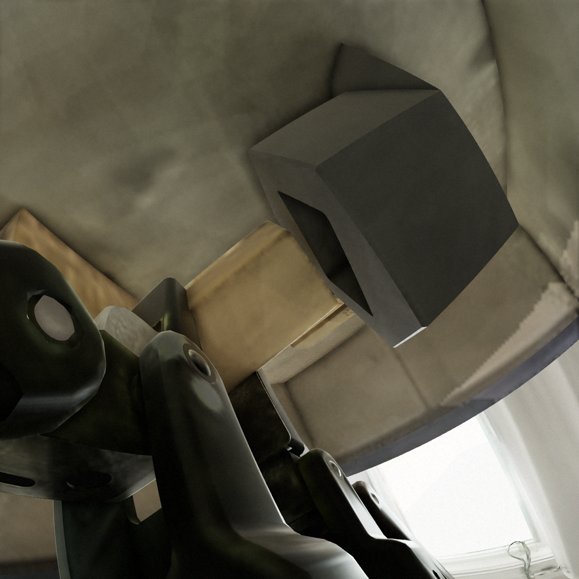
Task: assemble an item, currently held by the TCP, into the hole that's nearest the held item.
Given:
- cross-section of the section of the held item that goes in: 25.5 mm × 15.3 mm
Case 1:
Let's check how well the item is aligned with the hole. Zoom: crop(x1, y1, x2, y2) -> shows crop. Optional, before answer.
crop(100, 90, 400, 390)
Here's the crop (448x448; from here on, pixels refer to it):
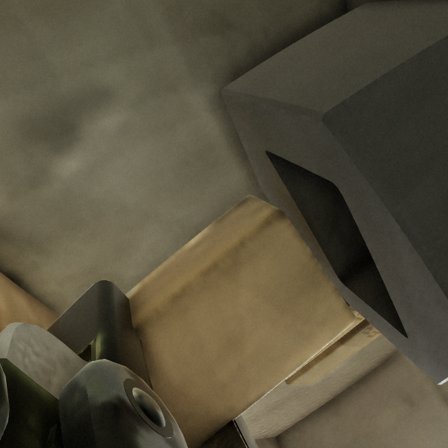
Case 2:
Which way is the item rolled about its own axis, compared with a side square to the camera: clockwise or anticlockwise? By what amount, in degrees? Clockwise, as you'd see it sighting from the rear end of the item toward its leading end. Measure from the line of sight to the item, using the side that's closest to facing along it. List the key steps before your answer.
Across its leading end, its midline runs from (264,198) to (338,304)
Square to the camera, that would run from (256,199) to (351,311)
So it's rolled about 30° clockwise
Answer: 30 degrees clockwise
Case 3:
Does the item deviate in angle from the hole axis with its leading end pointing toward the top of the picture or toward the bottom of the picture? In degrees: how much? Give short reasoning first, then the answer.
Leading end at (304,255)
30 mm back along its center line: (169,370)
If it were straight, that would be at (166,366)
The difference has a component of 5.6 px toward the bottom of the picture
At about 5.91 px/mm, that's 5.6 / 5.91 = 0.9 mm
Its rear end leans asin(0.9 / 30) = 2° that way, so its leading end points toward the top of the picture
Answer: 2 degrees up
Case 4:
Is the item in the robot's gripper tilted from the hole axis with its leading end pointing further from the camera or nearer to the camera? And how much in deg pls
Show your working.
If it were straight, the item would be seen about 81° from end-on
It's seen about 81° from end-on
Its rear end leans 81 - 81 = 0°
Answer: 0 degrees
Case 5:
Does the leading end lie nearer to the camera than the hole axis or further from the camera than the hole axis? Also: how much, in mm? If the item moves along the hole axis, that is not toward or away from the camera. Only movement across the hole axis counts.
10.1 mm further
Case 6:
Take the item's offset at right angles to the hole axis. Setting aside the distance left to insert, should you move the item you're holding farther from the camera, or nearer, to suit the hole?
Nearer
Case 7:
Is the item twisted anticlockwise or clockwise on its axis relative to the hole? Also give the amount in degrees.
8 degrees anticlockwise
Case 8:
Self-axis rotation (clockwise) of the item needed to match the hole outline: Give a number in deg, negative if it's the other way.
+8
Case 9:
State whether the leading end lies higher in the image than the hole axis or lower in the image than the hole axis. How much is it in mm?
2.2 mm higher
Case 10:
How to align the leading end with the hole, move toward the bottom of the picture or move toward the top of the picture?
down
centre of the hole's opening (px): (339,245)
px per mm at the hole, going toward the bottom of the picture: 6.8
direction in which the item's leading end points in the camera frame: [0.76, -0.65, 0.06]
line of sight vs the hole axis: 77 degrees
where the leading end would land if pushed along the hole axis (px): (320,243)
